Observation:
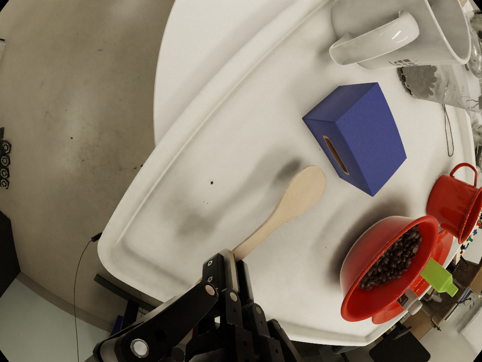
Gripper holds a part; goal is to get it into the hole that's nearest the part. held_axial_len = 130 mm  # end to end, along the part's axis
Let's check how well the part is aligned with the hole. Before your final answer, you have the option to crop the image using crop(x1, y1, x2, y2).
crop(180, 80, 390, 290)
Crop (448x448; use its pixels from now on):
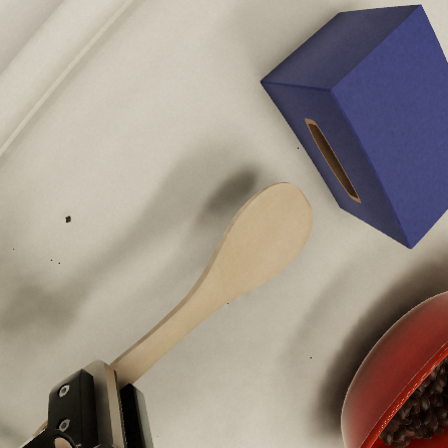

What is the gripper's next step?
Swing the part's tail end 4° up in the image and 6° farther from the camera, pivoting on its leading end. Shift the part 2.1 mm up in the image and 4.2 mm farther from the camera. Then slide it straight in.

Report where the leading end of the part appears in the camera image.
(304, 196)

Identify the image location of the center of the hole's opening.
(332, 161)

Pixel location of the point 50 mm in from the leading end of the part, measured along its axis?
(202, 300)

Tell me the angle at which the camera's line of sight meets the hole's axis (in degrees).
71°

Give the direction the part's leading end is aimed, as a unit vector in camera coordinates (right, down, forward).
[0.72, -0.69, 0.02]

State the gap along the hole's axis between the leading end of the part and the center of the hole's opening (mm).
17.7 mm

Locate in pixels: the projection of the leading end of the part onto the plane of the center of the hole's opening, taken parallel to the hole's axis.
(339, 163)
